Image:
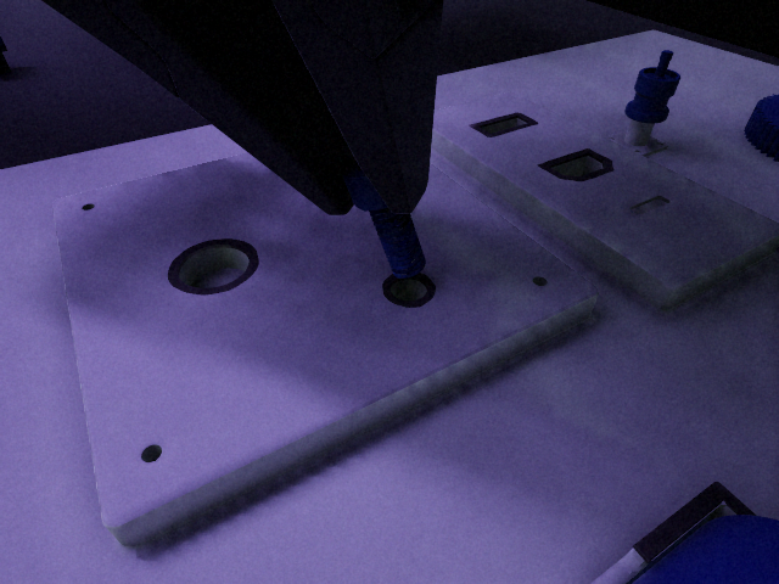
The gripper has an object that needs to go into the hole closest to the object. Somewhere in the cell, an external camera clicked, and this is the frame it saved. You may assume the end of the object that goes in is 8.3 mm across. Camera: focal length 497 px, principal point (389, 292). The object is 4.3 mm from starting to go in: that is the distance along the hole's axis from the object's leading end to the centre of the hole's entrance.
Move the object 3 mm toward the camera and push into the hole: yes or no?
No. Tilt the object's top 18 deg right, pivoting on its lower end. Then make that move, and push it straight in.
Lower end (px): (409, 266)
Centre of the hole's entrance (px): (408, 288)
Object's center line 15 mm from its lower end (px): (390, 214)
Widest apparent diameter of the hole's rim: 37 px
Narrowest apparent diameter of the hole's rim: 25 px
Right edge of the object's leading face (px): (426, 263)
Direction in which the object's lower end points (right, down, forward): [0.30, 0.73, 0.61]
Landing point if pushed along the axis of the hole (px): (408, 280)
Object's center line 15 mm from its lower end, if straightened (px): (411, 213)
